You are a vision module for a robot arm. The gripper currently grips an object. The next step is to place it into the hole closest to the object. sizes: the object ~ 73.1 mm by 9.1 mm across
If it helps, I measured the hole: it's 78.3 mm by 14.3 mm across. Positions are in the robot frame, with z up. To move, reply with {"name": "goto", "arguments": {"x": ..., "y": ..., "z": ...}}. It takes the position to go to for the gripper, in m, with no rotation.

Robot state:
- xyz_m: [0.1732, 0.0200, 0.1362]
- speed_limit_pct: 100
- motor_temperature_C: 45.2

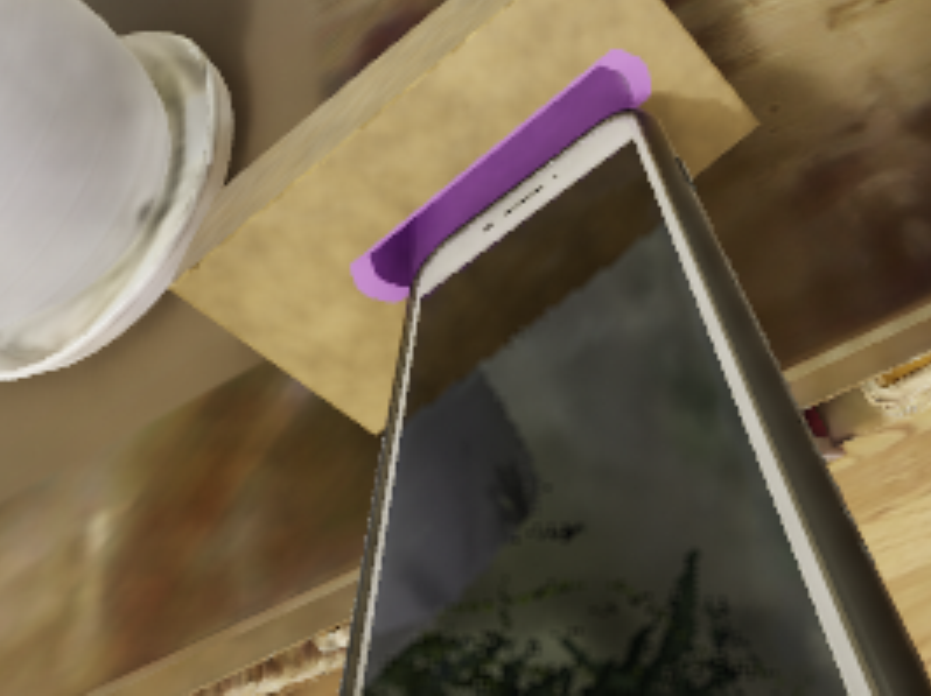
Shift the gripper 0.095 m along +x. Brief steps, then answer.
Now at [0.1732, 0.0200, 0.1362]
Move by [0.0950, 0.0000, 0.0000]
x: 0.1732 + 0.0950 = 0.2682
y: 0.0200 + 0.0000 = 0.0200
z: 0.1362 + 0.0000 = 0.1362
So: {"name": "goto", "arguments": {"x": 0.2682, "y": 0.0200, "z": 0.1362}}
